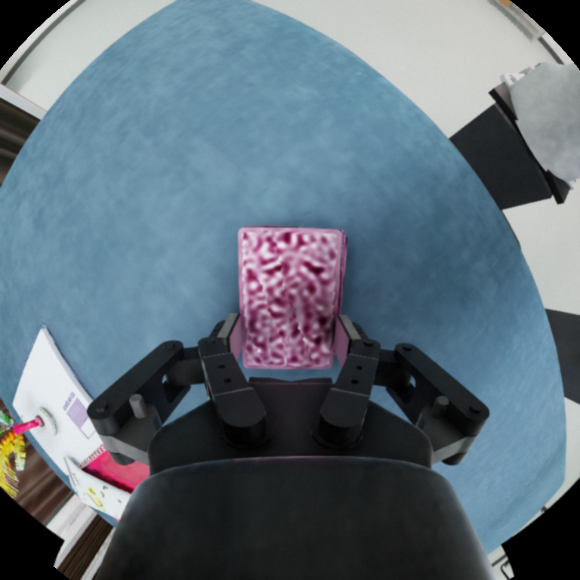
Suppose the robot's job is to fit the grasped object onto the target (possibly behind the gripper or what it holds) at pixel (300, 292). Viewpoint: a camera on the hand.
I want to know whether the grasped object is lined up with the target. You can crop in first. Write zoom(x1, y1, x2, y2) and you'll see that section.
zoom(170, 170, 410, 410)
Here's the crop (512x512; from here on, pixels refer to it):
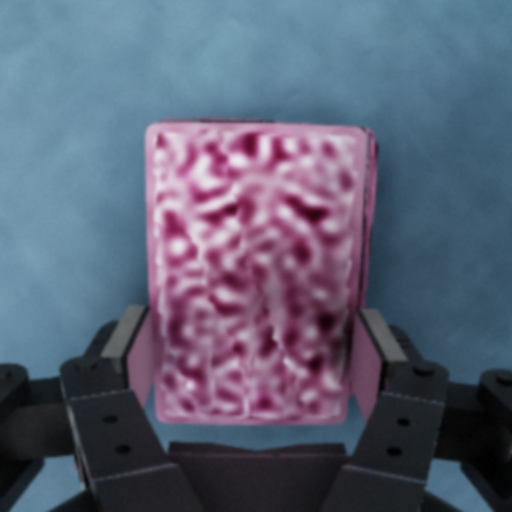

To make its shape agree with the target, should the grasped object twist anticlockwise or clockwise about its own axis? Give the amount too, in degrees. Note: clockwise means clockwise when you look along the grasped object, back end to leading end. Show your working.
Across its leading end, its midline runs from [154, 275] to [357, 282]
Matched to the target, that would run from [154, 273] to [357, 284]
So it's rolled about 1° anticlockwise
Answer: clockwise, 1°

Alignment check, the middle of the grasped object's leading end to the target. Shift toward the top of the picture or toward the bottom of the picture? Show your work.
Leading end at [257, 279], target at [277, 260]
Gap along the axis ≈ 17.6 mm
Pushed straight on, it lands at [256, 272]
Its miss has a component of 11.6 px toward the bottom of the picture
Scale that way ≈ 3.09 px/mm
Offset = 11.6 / 3.09 = 3.8 mm
Answer: up

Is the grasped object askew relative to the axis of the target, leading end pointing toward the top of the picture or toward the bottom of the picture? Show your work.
Leading end at [257, 279]
10 mm back along its center line: [257, 289]
If it were straight, that would be at [257, 283]
The difference has a component of 6.0 px toward the bottom of the picture
At about 3.65 px/mm, that's 6.0 / 3.65 = 1.6 mm
Its back end leans asin(1.6 / 10) = 9° that way, so its leading end points toward the top of the picture
Answer: up

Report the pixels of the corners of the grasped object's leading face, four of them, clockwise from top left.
[156, 117], [370, 127], [342, 415], [158, 409]

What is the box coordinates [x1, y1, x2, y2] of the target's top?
[180, 115, 376, 397]

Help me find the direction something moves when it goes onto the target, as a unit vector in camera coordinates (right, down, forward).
[-0.01, -0.08, 1.00]

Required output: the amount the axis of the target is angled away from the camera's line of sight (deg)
6°

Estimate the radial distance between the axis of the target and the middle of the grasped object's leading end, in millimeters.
7.8 mm
